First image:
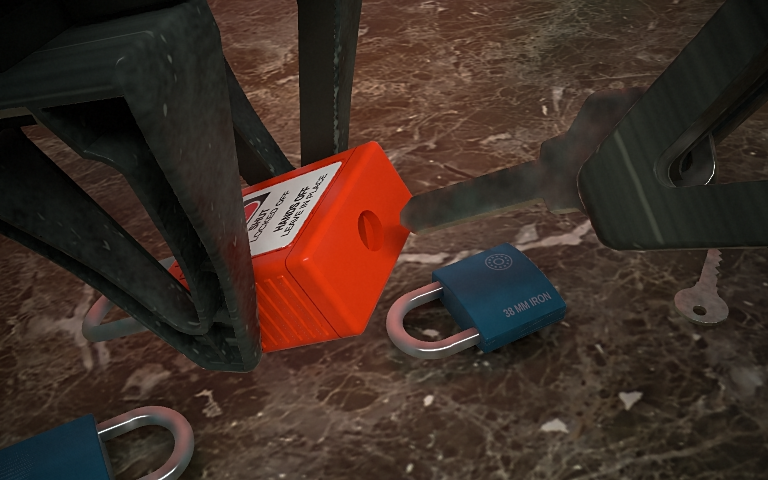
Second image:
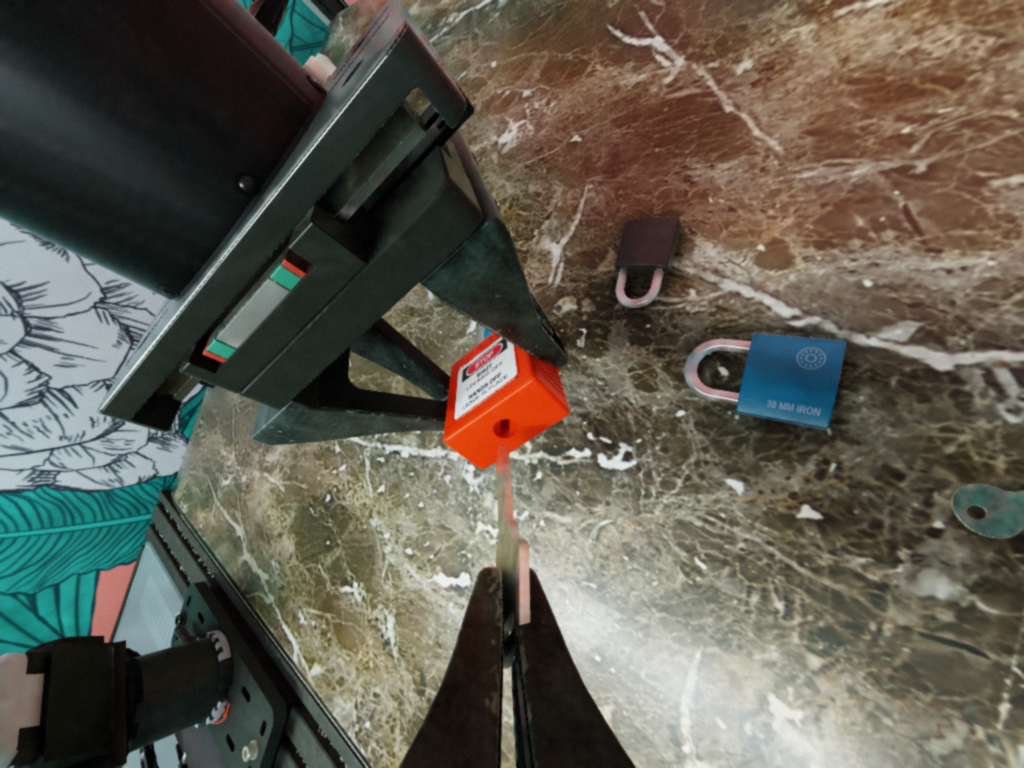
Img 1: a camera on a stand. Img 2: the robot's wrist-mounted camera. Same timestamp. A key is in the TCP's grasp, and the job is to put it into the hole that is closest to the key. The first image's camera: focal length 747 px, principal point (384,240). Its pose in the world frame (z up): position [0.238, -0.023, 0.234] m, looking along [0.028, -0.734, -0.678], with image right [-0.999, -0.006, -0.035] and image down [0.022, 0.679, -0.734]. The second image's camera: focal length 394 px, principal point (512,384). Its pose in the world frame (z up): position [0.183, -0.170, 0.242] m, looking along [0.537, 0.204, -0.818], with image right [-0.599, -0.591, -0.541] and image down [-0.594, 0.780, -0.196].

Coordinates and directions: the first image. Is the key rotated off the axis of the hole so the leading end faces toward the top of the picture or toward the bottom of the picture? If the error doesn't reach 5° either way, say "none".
none
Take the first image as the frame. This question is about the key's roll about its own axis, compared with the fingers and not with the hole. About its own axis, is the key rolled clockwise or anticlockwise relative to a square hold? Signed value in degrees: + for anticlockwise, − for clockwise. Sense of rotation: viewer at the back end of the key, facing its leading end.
-14
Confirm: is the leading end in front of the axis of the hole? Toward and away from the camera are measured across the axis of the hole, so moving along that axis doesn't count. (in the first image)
Yes
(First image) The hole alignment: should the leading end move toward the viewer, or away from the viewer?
Away
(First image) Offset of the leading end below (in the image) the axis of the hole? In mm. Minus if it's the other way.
-0.3
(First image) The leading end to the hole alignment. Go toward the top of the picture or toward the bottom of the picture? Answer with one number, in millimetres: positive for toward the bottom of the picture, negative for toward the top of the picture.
0.3
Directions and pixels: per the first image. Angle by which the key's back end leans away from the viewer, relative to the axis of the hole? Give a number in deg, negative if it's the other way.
0
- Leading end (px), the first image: (402,219)
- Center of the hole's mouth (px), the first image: (371,230)
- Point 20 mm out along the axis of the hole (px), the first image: (458,205)
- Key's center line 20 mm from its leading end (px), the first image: (496,192)
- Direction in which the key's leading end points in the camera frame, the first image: [-0.80, 0.22, 0.56]
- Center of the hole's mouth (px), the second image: (505,428)
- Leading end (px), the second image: (502,448)
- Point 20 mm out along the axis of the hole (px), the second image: (509,476)
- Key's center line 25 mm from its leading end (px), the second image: (505,518)
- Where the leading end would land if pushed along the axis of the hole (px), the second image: (500,429)
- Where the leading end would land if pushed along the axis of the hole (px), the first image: (366,230)
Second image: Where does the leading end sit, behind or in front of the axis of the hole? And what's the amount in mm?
0.1 mm in front
